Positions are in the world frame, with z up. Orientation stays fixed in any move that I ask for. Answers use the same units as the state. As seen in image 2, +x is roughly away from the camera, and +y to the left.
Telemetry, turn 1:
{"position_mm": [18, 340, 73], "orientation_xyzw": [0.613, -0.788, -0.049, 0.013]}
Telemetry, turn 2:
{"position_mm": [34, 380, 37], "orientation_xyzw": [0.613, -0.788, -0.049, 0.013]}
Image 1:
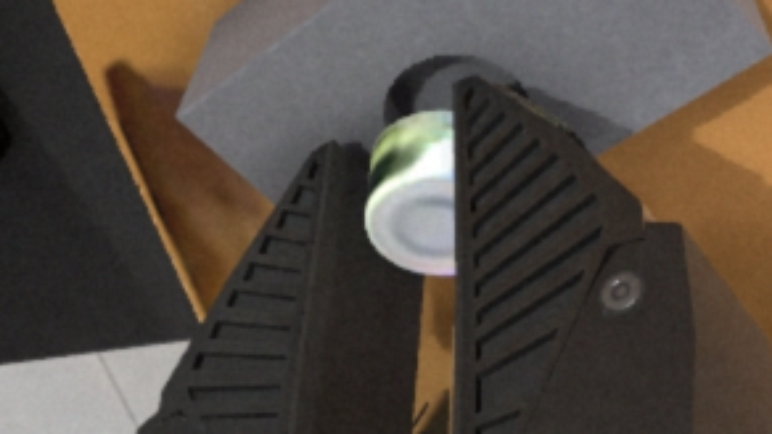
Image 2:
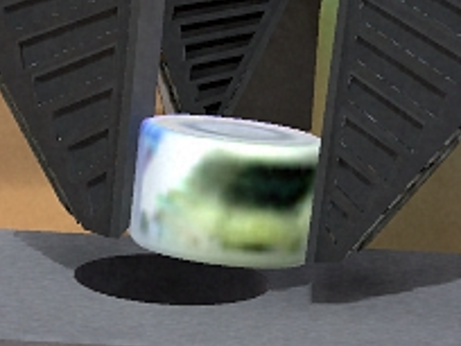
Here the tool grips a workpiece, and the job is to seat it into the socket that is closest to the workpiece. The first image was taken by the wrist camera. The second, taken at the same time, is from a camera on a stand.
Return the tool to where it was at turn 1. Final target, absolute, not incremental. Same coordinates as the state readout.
[18, 340, 73]
